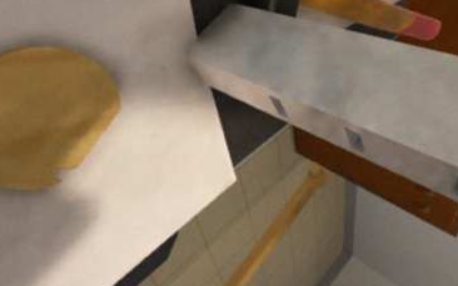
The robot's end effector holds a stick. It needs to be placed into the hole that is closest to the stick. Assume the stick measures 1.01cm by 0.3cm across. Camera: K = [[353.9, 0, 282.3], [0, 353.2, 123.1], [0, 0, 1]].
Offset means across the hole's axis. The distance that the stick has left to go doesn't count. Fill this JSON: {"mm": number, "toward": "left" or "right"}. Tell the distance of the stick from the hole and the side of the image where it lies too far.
{"mm": 3, "toward": "left"}
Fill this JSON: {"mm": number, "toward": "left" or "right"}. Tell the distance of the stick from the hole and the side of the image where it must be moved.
{"mm": 3, "toward": "right"}
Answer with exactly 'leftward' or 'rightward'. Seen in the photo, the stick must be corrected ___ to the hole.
rightward
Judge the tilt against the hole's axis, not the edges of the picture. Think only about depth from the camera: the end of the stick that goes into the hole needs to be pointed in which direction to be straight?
Away from the camera
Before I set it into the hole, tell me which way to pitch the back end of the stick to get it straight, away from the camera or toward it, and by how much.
Toward the camera by 4°
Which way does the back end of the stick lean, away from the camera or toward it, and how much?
Away from the camera, 4 degrees.
